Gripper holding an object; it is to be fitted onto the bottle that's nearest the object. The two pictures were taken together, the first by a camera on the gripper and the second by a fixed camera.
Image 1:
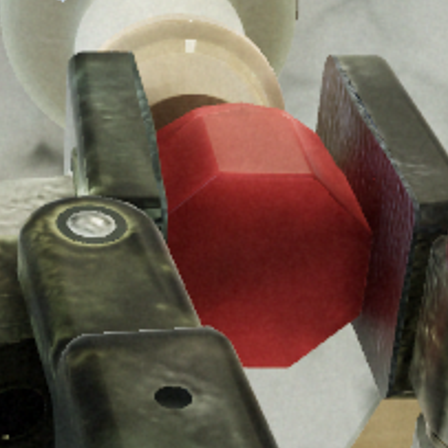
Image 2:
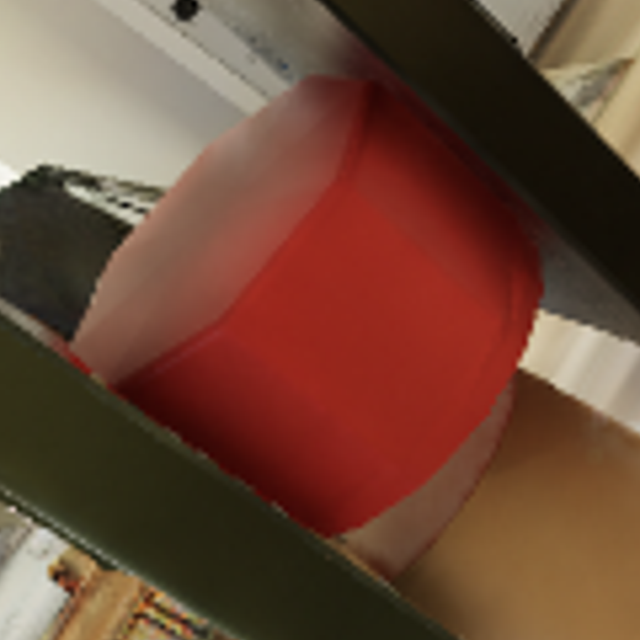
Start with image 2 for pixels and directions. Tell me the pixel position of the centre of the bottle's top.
x=425, y=470

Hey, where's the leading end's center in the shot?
x=394, y=374

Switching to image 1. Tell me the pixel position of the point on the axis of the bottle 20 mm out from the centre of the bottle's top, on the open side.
x=209, y=232

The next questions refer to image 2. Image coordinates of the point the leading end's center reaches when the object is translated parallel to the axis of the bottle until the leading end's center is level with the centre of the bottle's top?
x=466, y=424

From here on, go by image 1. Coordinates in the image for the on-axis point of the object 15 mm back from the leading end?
x=254, y=276

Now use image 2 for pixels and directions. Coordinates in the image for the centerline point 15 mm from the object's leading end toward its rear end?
x=214, y=222

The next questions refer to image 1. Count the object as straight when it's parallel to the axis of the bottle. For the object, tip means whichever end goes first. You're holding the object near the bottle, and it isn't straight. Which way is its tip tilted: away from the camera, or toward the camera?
toward

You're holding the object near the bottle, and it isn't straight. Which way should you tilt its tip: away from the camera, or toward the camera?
away

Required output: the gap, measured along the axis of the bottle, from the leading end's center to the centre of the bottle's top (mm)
6 mm

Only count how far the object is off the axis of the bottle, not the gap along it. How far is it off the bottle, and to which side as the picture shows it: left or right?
3 mm to the right

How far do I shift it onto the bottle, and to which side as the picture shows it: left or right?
3 mm to the left

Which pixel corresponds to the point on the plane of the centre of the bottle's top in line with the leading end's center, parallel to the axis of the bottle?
x=224, y=183

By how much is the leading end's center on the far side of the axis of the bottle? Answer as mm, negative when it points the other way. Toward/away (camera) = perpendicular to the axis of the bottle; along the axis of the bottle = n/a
3

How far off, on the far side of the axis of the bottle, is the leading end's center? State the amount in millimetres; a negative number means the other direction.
3

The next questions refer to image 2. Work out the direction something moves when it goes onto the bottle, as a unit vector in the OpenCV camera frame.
[0.74, 0.59, 0.34]

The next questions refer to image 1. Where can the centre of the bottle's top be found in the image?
x=191, y=170

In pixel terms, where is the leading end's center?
x=230, y=200

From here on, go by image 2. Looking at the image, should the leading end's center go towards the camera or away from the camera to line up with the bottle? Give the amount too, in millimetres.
away, 1 mm

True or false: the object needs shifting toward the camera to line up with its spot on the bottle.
False
